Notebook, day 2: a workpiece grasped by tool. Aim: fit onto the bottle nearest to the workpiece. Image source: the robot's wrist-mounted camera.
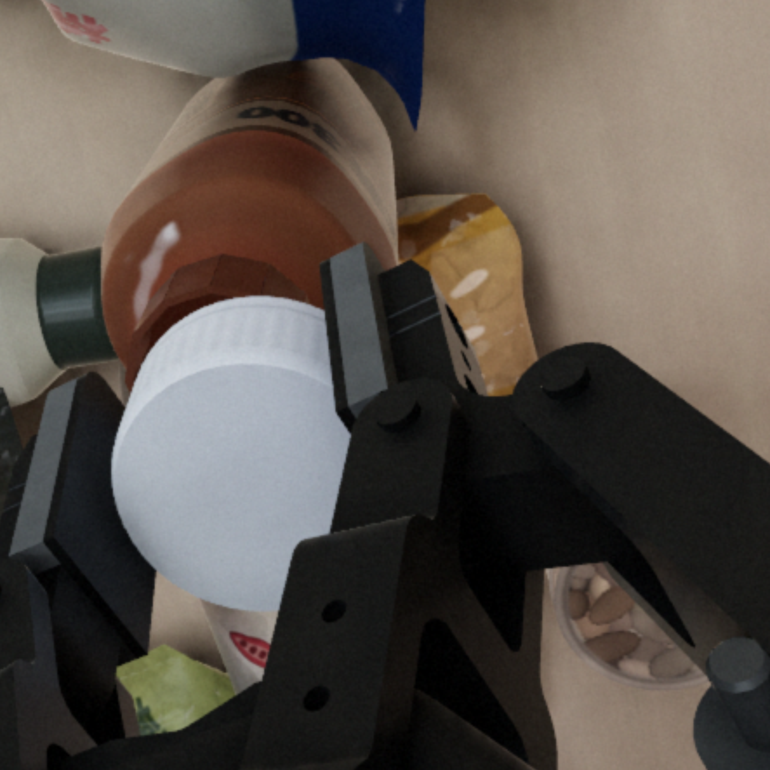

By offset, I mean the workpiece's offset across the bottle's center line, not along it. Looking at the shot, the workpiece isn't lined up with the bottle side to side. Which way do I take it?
Left

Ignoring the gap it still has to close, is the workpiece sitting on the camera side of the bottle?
Yes

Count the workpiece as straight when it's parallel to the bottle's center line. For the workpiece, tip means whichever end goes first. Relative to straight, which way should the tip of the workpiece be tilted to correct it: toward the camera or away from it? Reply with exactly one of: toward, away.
away

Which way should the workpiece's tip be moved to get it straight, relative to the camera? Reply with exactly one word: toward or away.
away
